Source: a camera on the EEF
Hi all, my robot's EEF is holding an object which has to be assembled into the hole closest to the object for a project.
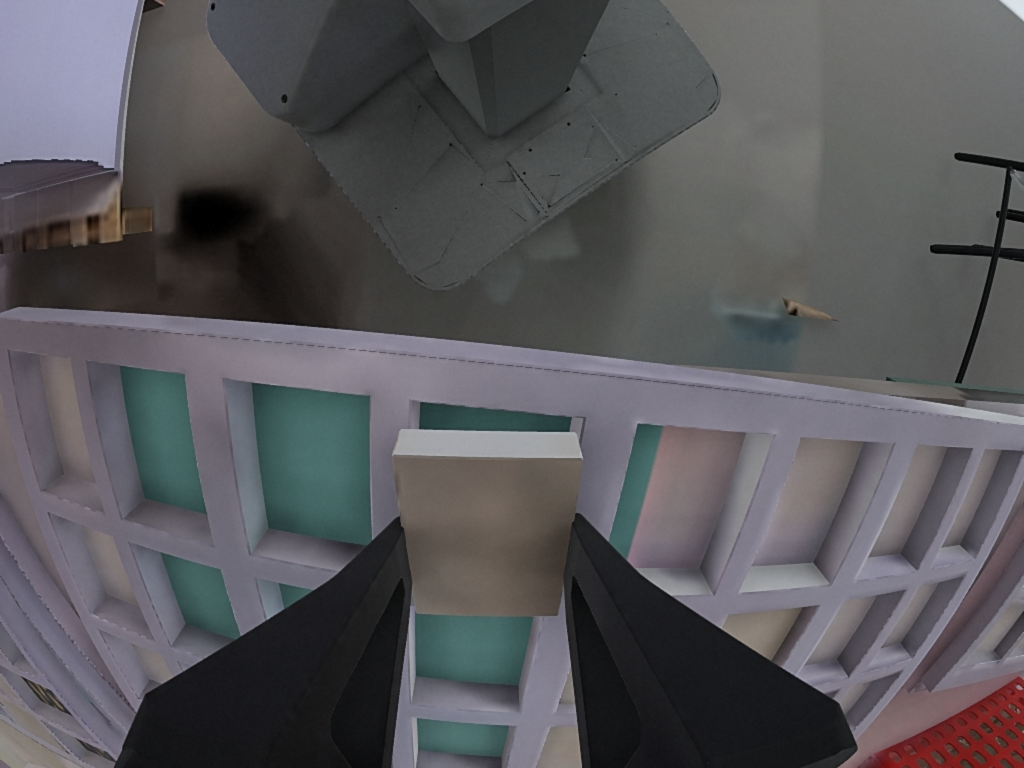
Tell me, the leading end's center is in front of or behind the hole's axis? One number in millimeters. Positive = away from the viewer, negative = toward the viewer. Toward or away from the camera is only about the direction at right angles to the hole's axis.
-2
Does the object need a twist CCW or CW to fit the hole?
It needs a 4.9° twist CW.
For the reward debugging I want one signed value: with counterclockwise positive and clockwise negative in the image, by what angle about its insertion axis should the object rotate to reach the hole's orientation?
-4.9°
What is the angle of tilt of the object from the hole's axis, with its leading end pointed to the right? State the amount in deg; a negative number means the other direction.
-1.0
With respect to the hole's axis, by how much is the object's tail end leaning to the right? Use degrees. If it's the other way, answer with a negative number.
1.0
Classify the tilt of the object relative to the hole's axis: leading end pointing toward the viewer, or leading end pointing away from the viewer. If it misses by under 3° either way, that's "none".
Toward
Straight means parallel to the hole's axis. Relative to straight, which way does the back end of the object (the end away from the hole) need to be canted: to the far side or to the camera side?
Camera side
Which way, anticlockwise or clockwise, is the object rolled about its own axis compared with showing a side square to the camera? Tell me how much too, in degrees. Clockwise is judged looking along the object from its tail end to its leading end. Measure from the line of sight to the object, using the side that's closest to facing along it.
0.9° anticlockwise
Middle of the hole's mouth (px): (486, 510)
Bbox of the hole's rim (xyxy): [407, 399, 584, 595]
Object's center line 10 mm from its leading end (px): (486, 551)
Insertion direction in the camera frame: [-0.01, -0.32, 0.95]
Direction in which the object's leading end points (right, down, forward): [-0.02, -0.46, 0.89]
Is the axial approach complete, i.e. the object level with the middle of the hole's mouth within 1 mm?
No
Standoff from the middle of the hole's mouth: 7 mm
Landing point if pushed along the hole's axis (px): (488, 504)
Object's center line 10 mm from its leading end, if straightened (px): (486, 546)
